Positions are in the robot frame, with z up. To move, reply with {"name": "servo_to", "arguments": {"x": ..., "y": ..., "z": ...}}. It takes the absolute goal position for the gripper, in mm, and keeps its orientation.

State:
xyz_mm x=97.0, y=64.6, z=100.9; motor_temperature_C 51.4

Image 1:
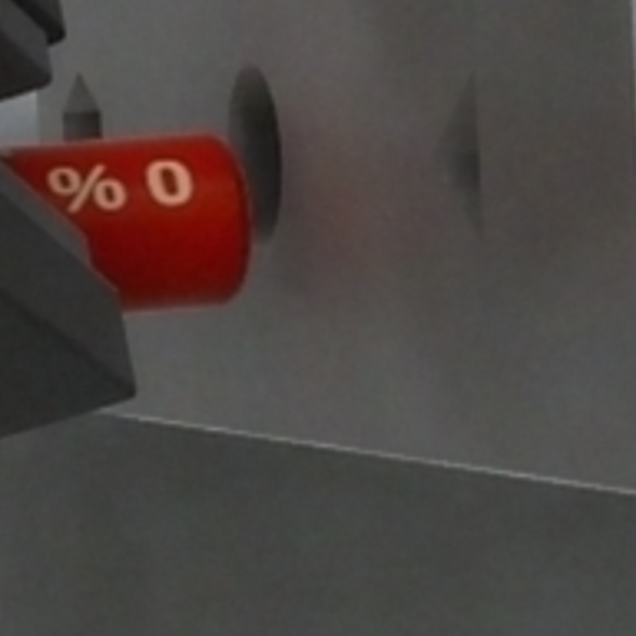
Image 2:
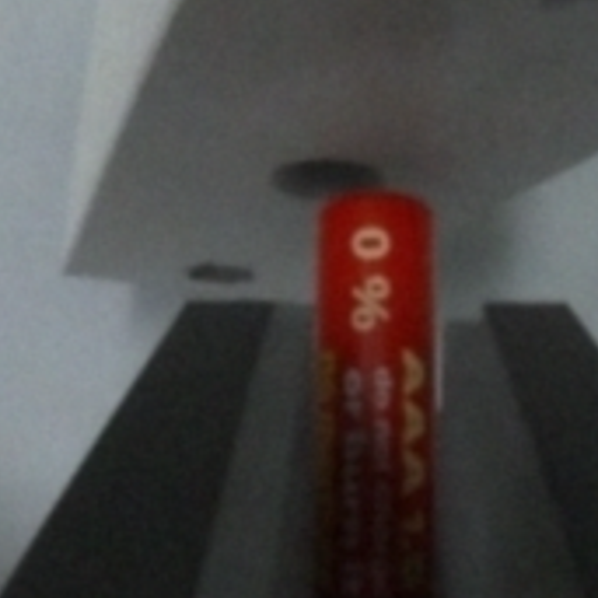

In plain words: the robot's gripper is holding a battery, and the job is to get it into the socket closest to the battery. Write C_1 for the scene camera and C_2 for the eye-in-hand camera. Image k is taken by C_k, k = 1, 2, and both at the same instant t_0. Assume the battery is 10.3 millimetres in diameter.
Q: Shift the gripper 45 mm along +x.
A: {"name": "servo_to", "arguments": {"x": 142.0, "y": 64.6, "z": 100.9}}
